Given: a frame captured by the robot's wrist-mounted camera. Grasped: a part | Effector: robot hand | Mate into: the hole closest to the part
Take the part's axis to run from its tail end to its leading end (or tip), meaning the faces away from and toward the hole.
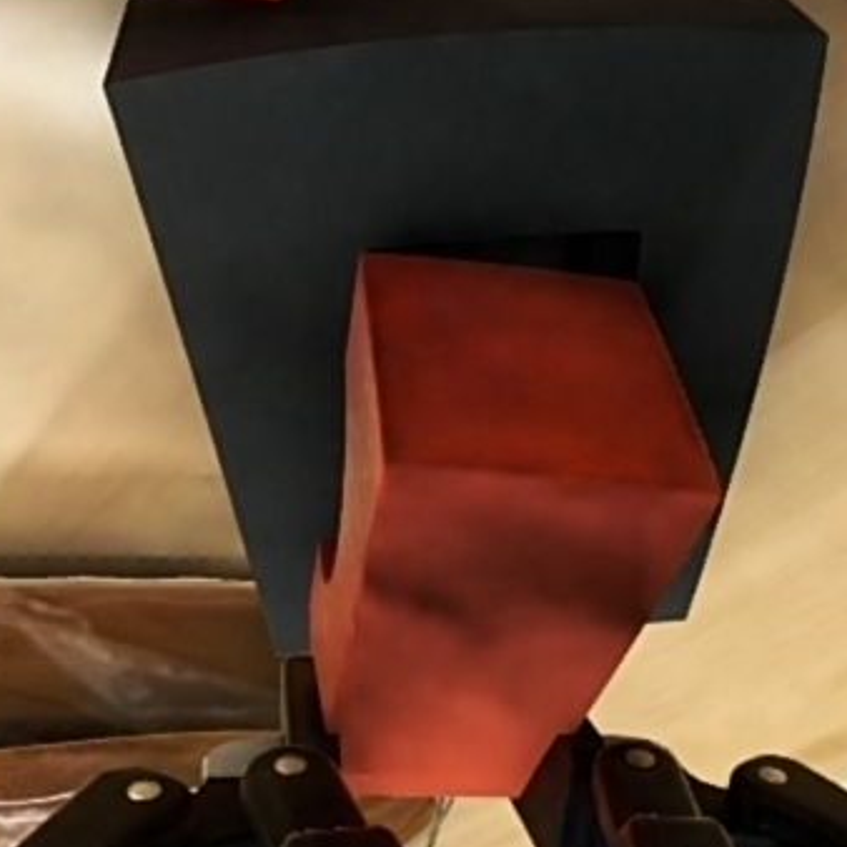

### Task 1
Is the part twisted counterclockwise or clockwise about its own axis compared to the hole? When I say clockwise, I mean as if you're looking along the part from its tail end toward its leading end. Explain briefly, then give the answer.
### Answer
Across its leading end, its midline runs from (330, 456) to (564, 473)
Matched to the hole, that would run from (331, 474) to (568, 455)
So it's rolled about 12° clockwise
So: Clockwise
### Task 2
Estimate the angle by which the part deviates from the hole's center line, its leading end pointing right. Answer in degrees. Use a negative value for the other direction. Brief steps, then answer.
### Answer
Leading end at (450, 464)
30 mm back along its center line: (474, 628)
If it were straight, that would be at (476, 629)
The difference has a component of 1.8 px left
At about 7.43 px/mm, that's 1.8 / 7.43 = 0.2 mm
Its tail end leans asin(0.2 / 30) = 0° that way
So: 0
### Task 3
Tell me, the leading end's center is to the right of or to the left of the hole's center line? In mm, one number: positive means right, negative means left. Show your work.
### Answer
Leading end at (450, 464), hole at (503, 436)
Gap along the axis ≈ 6.3 mm
Pushed straight in, it lands at (445, 434)
Its miss has a component of 56.5 px left
Scale that way ≈ 6.33 px/mm
Offset = 56.5 / 6.33 = 8.9 mm
So: -8.9
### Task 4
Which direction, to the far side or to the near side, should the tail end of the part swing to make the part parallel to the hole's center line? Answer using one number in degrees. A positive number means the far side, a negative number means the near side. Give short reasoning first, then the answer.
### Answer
Leading end at (450, 464)
30 mm back along its center line: (474, 628)
If it were straight, that would be at (476, 629)
The difference has a component of 1.9 px to the near side
At about 4.07 px/mm, that's 1.9 / 4.07 = 0.5 mm
Its tail end leans asin(0.5 / 30) = 1° that way, so its leading end points to the far side
So: 1
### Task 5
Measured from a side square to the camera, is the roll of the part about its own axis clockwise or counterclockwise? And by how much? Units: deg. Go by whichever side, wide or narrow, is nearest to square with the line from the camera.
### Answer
Clockwise, 17 degrees
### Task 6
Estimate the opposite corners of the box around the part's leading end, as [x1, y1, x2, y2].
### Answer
[309, 247, 638, 611]
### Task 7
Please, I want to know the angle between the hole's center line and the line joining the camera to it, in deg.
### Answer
47 degrees
